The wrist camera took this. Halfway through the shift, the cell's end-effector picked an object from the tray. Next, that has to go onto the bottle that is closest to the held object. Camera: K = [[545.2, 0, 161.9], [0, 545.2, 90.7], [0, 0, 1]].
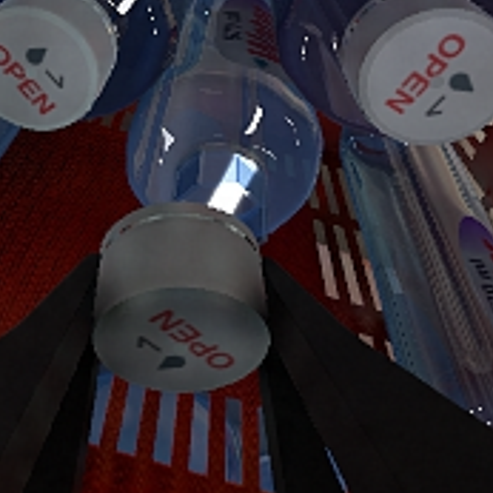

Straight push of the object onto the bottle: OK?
Not yet. Tilt the object's rear end 6.3° left and 6.0° closer to the camera, pivoting on its leading end. Shift the object 8.1 mm right and 12.2 mm farther from the camera. Then slide it straight on.
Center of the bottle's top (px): (218, 222)
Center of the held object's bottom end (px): (179, 258)
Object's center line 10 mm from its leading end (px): (180, 300)
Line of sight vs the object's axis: 49.5°
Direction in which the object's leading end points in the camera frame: [0.01, -0.54, 0.84]
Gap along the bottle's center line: 26.9 mm
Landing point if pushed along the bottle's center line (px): (189, 180)
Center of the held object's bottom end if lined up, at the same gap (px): (214, 306)
